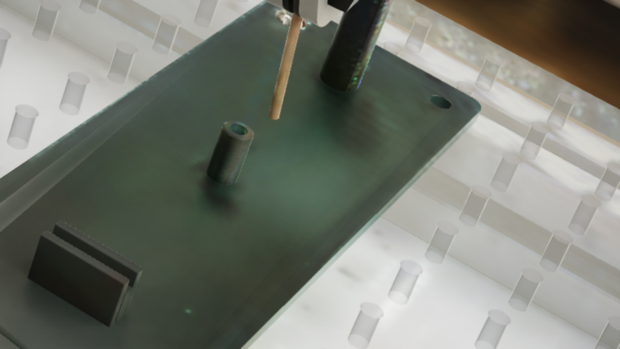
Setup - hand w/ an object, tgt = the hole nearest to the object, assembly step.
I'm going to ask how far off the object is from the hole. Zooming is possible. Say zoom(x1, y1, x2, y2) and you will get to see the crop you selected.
zoom(130, 0, 370, 240)
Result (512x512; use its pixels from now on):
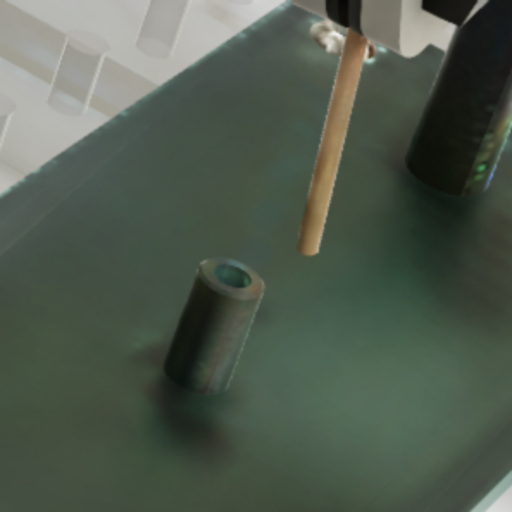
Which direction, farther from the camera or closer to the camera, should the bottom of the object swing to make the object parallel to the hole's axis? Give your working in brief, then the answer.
Bottom at [306, 251]
20 mm back along its center line: [344, 90]
If it were straight, that would be at [363, 101]
The difference has a component of 4.6 px farther from the camera
At about 4.25 px/mm, that's 4.6 / 4.25 = 1.1 mm
Its tail end leans asin(1.1 / 20) = 3° that way, so its bottom points closer to the camera
Answer: farther
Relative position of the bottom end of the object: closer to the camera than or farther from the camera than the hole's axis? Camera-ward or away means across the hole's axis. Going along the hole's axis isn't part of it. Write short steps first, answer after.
Bottom at [306, 251], hole at [232, 276]
Gap along the axis ≈ 10.5 mm
Pushed straight in, it lands at [277, 326]
Its miss has a component of 31.6 px closer to the camera
Scale that way ≈ 4.5 px/mm
Offset = 31.6 / 4.5 = 7.0 mm
Answer: closer
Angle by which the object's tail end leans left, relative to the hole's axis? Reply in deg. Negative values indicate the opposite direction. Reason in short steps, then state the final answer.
Bottom at [306, 251]
20 mm back along its center line: [344, 90]
If it were straight, that would be at [363, 101]
The difference has a component of 21.2 px left
At about 9.2 px/mm, that's 21.2 / 9.2 = 2.3 mm
Its tail end leans asin(2.3 / 20) = 7° that way, so its bottom points right
Answer: 7
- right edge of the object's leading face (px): [317, 253]
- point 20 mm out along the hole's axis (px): [286, 130]
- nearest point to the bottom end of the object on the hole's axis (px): [260, 200]
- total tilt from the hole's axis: 7°
